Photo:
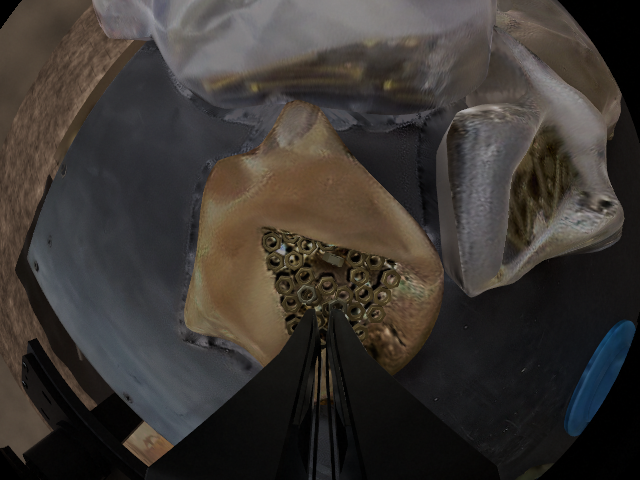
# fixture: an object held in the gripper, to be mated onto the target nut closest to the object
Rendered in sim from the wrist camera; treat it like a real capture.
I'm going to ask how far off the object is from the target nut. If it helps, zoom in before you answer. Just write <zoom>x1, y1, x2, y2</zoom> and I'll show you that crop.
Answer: <zoom>280, 280, 380, 380</zoom>
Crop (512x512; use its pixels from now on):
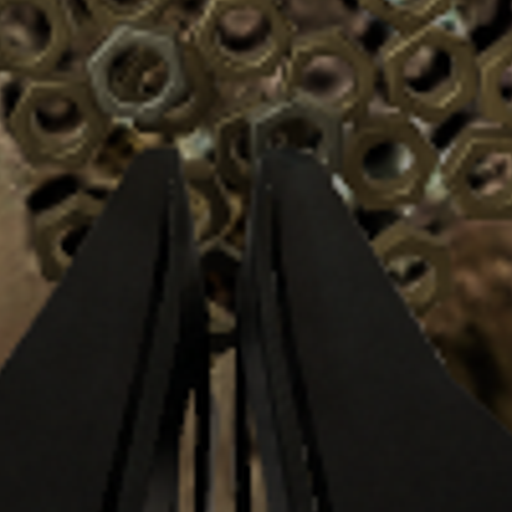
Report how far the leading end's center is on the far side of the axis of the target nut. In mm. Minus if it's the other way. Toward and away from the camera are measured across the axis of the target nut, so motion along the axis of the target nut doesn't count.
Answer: +2.1
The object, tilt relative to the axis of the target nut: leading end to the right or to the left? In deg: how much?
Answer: Can't tell exactly from this view: somewhere between 21° left and 7° right. A closer look or another angle would help.
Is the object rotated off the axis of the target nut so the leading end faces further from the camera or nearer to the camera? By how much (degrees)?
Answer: Can't tell exactly from this view: somewhere between 5° nearer and 26° further. A closer look or another angle would help.
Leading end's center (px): (215, 291)
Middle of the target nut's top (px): (181, 213)
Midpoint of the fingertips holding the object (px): (213, 219)
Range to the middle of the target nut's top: 12.0 cm
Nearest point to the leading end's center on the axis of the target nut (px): (176, 264)
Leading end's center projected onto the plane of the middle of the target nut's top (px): (217, 238)
